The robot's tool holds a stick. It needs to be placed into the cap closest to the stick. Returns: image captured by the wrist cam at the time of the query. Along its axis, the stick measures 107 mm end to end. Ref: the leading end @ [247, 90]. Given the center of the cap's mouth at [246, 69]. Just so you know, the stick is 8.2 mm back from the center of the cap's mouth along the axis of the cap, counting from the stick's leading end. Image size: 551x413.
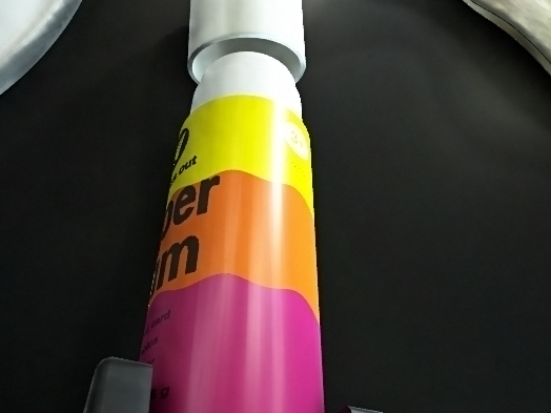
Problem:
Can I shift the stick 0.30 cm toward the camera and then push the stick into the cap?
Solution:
Not yet. That move goes the wrong way. Tilt the stick's rear end 2.5 degrees right and 22.1 degrees away from the camera, pivoting on its leading end. Move the stick 0.30 cm away from the camera. Then push it straight in.

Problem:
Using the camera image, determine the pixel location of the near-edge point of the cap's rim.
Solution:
[246, 37]

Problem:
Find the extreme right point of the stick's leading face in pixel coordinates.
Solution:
[296, 91]

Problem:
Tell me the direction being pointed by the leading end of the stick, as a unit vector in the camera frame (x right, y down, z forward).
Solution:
[0.05, -0.69, 0.72]

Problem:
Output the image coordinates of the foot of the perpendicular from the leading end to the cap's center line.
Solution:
[246, 97]
